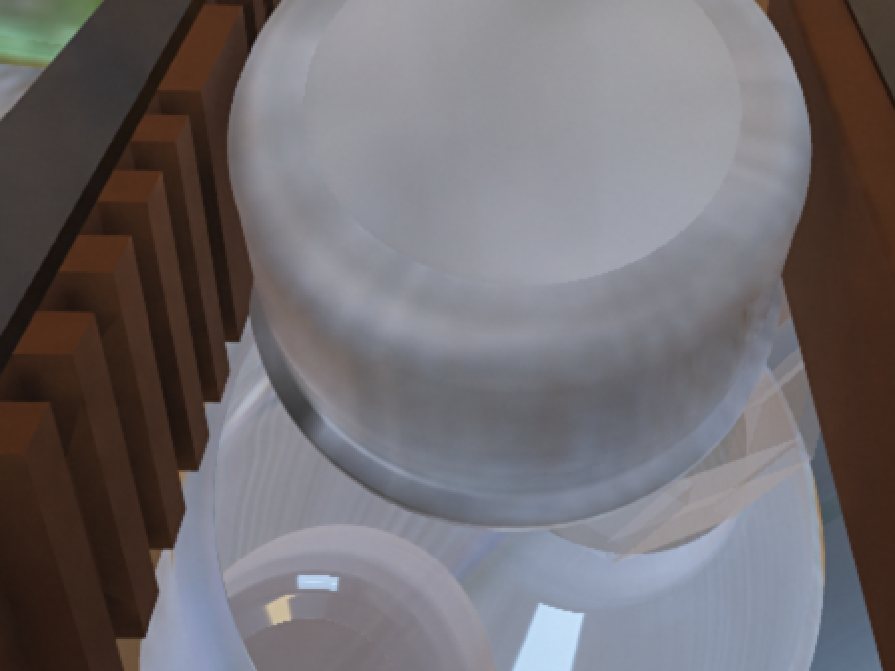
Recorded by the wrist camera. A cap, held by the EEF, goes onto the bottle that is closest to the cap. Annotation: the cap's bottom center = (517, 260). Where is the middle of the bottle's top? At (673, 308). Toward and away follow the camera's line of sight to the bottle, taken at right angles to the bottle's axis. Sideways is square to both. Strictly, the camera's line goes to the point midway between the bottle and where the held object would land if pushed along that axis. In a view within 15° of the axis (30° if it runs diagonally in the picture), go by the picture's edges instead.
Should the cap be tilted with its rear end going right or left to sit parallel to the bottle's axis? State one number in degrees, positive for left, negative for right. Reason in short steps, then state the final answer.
Bottom at (517, 260)
10 mm back along its center line: (521, 166)
If it were straight, that would be at (568, 172)
The difference has a component of 40.1 px left
At about 19.17 px/mm, that's 40.1 / 19.17 = 2.1 mm
Its rear end leans asin(2.1 / 10) = 12° that way, so its bottom points right
Answer: -12

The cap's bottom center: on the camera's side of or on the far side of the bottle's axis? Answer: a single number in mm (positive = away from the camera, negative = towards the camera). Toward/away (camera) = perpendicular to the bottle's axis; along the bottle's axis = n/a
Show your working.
Bottom at (517, 260), bottle at (673, 308)
Gap along the axis ≈ 6.1 mm
Pushed straight on, it lands at (492, 304)
Its miss has a component of 107.7 px towards the camera
Scale that way ≈ 13.6 px/mm
Offset = 107.7 / 13.6 = 7.9 mm
Answer: -7.9

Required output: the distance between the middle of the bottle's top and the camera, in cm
7.7 cm

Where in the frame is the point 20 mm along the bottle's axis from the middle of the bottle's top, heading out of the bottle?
(811, 146)

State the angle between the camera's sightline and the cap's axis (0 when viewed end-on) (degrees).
28°

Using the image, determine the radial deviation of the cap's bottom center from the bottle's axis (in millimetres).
12.3 mm
